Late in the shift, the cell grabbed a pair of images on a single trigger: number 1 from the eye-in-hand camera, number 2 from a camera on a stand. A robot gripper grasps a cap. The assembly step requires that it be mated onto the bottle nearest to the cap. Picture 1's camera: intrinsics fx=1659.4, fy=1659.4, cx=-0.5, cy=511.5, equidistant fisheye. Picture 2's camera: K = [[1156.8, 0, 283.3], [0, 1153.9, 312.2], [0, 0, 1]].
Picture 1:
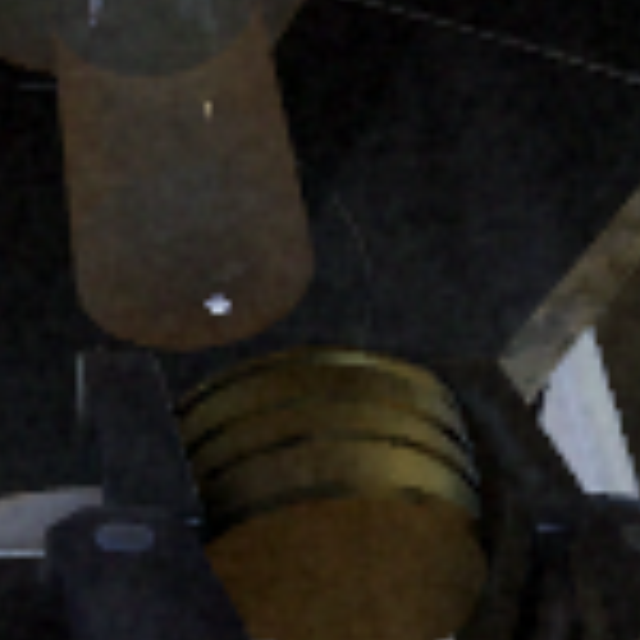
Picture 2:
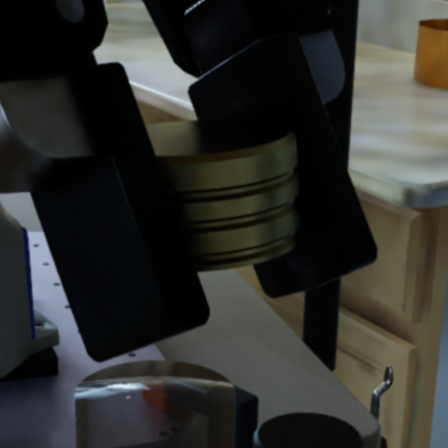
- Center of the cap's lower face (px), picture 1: (306, 456)
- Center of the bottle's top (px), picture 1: (195, 275)
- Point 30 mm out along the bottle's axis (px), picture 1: (230, 522)
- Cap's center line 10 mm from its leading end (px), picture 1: (320, 539)
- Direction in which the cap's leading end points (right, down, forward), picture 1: [-0.01, -0.79, 0.62]
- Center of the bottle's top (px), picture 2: (155, 392)
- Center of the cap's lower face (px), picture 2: (199, 244)
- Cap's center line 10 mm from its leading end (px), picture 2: (194, 179)
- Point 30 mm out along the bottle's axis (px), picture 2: (155, 206)
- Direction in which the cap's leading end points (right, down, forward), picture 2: [0.05, 0.94, 0.33]
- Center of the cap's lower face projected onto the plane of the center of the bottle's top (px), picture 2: (197, 378)
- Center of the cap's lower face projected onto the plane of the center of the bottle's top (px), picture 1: (274, 277)
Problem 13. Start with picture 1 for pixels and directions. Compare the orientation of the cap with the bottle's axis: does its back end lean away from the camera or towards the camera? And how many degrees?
6° towards
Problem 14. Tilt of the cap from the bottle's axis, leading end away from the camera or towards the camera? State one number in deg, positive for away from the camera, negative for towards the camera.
6
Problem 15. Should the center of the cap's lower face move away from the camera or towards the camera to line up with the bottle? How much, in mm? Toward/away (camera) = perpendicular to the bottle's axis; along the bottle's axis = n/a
2.3 mm towards
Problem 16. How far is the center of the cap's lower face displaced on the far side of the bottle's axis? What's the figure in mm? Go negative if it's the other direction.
2.3
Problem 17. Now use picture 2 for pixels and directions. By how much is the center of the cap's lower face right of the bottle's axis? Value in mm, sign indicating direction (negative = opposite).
6.5
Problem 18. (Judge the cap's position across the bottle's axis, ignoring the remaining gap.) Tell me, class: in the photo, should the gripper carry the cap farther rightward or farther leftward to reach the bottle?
It should carry it farther leftward.
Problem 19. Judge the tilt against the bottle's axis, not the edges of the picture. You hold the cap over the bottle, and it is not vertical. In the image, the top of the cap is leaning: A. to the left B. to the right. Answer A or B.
A
